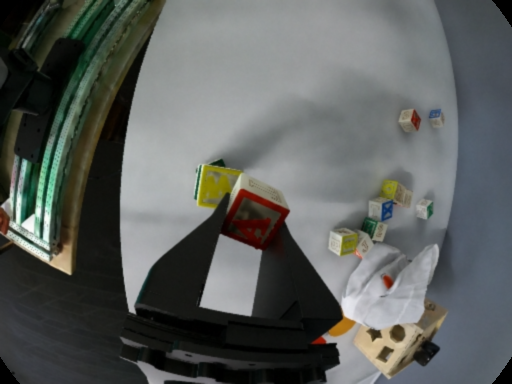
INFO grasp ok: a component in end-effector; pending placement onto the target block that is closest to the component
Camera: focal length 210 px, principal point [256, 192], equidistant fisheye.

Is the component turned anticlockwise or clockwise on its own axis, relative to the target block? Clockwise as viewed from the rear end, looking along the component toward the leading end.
clockwise
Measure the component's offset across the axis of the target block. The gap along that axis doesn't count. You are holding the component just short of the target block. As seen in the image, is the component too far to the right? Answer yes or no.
Yes
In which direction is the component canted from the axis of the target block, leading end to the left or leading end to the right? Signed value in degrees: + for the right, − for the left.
13
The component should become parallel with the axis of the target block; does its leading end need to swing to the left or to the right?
left
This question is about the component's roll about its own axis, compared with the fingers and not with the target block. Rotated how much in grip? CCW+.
-9°
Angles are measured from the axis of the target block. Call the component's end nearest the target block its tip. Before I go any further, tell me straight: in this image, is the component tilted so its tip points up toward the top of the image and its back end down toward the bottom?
Yes
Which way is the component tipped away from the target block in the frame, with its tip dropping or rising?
rising
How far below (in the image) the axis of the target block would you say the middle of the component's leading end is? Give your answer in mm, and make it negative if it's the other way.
7.0
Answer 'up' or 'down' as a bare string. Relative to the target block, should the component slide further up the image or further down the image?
up
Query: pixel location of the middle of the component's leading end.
[252, 200]
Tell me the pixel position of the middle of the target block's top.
[220, 188]
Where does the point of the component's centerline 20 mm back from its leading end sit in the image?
[253, 214]
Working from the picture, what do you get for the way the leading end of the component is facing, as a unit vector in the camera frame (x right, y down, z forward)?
[-0.05, -0.36, 0.93]
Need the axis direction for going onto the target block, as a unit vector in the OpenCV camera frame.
[-0.28, -0.14, 0.95]
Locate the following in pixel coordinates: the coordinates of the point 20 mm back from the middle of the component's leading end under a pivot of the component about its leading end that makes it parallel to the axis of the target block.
[261, 206]
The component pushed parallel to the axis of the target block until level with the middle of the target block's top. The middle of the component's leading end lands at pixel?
[247, 197]
